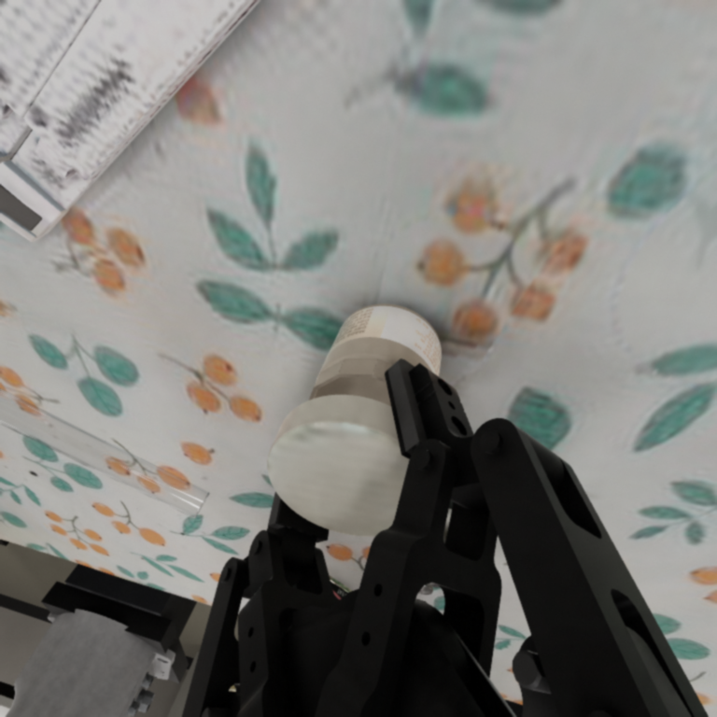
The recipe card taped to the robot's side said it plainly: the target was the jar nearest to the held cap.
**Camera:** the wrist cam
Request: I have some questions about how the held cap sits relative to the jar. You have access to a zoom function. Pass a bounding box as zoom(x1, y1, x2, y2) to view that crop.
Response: zoom(240, 300, 470, 530)
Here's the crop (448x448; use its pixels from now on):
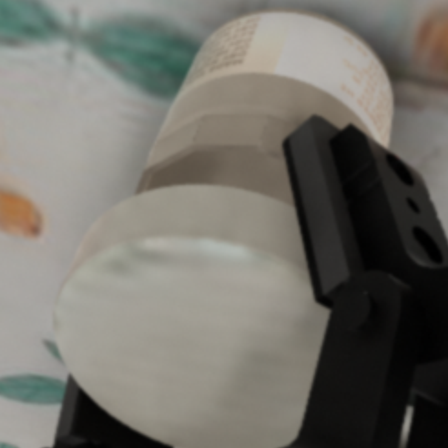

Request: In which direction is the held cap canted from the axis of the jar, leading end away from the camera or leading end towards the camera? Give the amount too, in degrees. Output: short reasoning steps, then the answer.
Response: Leading end at (224, 304)
10 mm back along its center line: (212, 349)
If it were straight, that would be at (210, 351)
The difference has a component of 2.3 px towards the camera
At about 3.49 px/mm, that's 2.3 / 3.49 = 0.7 mm
Its rear end leans asin(0.7 / 10) = 4° that way, so its leading end points away from the camera
Final answer: 4 degrees away

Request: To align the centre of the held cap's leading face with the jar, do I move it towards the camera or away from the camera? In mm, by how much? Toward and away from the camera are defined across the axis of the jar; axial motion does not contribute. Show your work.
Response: Leading end at (224, 304), jar at (247, 238)
Gap along the axis ≈ 18.2 mm
Pushed straight on, it lands at (246, 231)
Its miss has a component of 6.6 px towards the camera
Scale that way ≈ 3.48 px/mm
Offset = 6.6 / 3.48 = 1.9 mm
Final answer: 1.9 mm away
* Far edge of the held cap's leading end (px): (197, 395)
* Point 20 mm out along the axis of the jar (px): (223, 319)
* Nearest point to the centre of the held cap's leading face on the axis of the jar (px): (225, 312)
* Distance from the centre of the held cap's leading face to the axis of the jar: 2.0 mm
